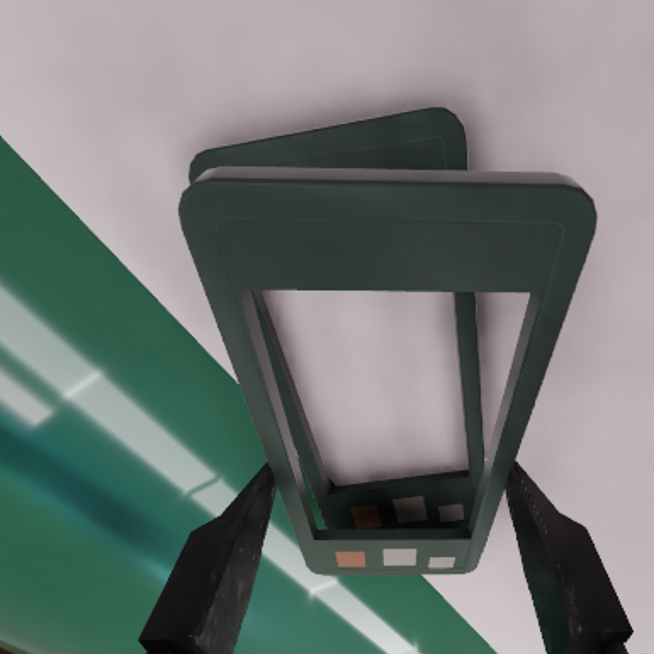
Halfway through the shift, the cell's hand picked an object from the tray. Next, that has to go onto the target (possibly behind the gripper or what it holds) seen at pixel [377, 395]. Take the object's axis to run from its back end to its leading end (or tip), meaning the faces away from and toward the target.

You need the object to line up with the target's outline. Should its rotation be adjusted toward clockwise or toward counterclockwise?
It should be adjusted toward counterclockwise.
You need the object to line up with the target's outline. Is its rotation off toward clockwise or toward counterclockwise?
It's off toward clockwise.
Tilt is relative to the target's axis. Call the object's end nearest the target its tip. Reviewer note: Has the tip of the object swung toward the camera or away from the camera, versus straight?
The tip has swung 12° toward the camera.
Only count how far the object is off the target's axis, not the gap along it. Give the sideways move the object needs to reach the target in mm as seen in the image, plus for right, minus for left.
-5.7 mm
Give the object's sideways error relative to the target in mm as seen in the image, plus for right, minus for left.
+5.7 mm
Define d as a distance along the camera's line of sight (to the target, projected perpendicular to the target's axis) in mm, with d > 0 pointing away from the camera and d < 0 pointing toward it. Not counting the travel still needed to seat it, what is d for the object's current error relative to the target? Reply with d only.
5.9
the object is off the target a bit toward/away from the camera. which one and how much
away, 5.9 mm
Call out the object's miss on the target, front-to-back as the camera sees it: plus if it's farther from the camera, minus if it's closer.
+5.9 mm
